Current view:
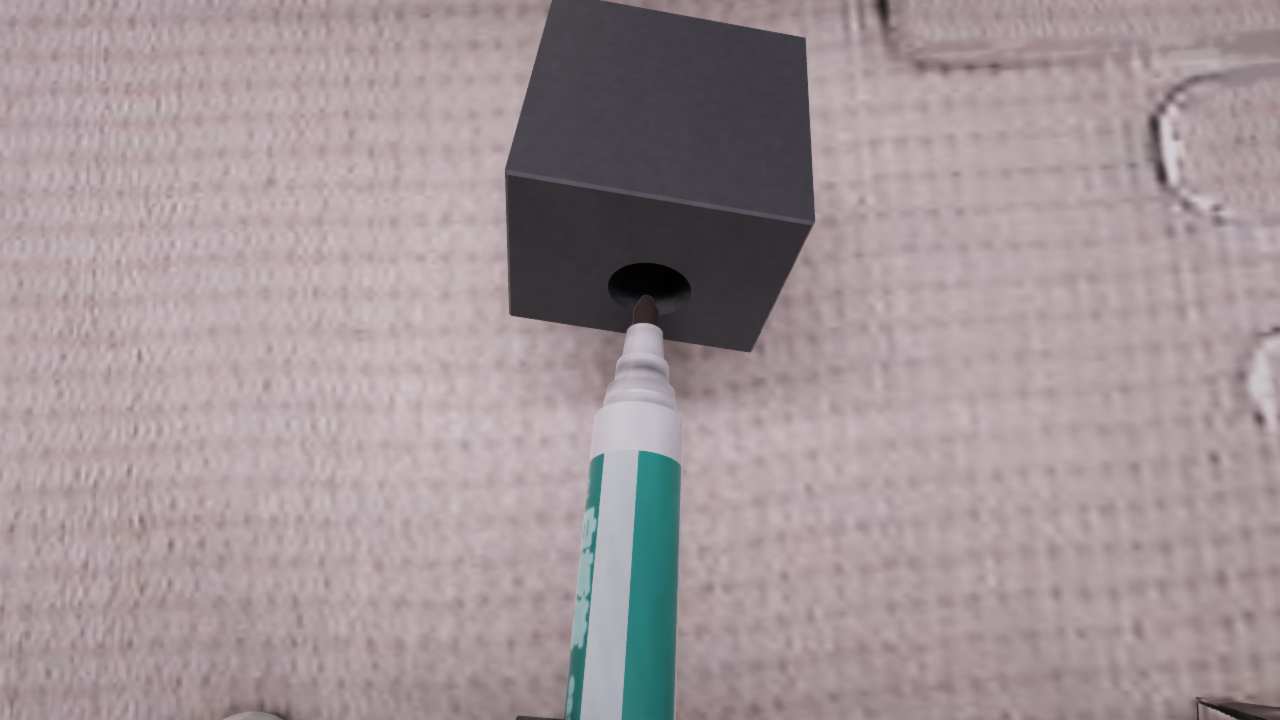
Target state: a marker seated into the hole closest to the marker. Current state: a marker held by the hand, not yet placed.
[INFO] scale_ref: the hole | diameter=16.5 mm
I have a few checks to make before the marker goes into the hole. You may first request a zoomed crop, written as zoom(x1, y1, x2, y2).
zoom(460, 180, 880, 600)
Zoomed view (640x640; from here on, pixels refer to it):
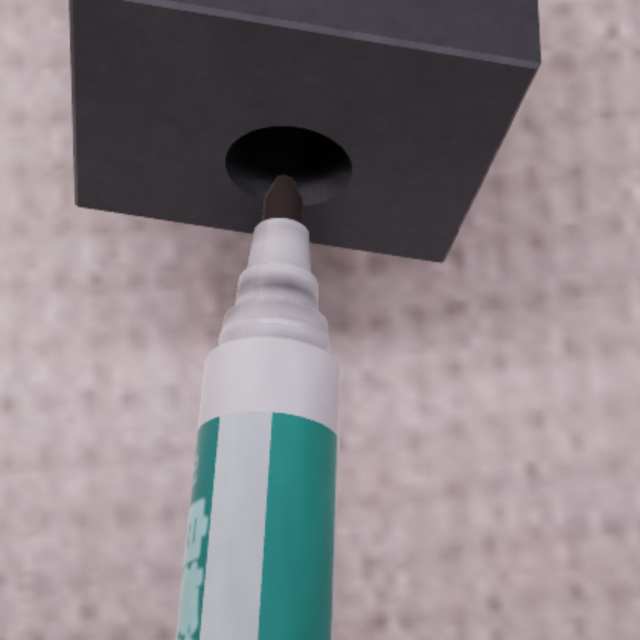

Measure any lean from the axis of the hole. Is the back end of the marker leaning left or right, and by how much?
Right, 2°

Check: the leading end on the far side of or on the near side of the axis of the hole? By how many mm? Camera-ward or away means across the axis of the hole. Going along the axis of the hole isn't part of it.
near side, 1 mm

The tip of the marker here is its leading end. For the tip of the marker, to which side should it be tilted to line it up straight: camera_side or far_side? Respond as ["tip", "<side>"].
["tip", "far_side"]
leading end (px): [285, 178]
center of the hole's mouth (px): [288, 168]
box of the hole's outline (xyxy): [225, 126, 352, 206]
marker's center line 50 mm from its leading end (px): [259, 567]
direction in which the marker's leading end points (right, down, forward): [0.06, -0.86, 0.51]
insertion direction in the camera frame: [0.09, -0.84, 0.54]
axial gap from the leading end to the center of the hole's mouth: 2 mm
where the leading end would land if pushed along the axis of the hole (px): [286, 165]
